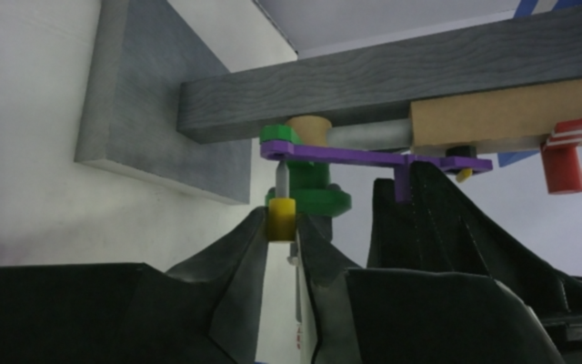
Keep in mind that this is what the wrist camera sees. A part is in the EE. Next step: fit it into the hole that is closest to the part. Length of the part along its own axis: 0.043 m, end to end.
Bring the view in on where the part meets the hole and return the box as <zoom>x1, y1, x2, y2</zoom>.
<zoom>240, 130, 340, 230</zoom>
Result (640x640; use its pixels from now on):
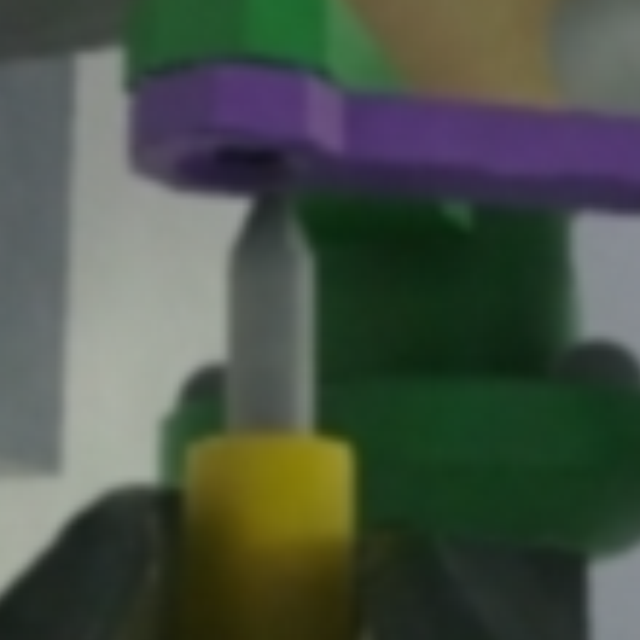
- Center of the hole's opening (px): [239, 166]
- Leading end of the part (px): [271, 194]
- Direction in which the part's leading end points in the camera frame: [0.00, -0.96, 0.29]
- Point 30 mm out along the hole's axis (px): [231, 525]
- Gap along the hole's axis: 2 mm
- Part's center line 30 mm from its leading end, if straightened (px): [265, 554]
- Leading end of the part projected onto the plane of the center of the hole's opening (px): [272, 169]
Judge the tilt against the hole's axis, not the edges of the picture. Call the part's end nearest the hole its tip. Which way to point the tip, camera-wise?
Toward the camera.
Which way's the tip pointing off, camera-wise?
Away from the camera.
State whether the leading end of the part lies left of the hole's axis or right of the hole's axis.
Right
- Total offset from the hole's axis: 3 mm
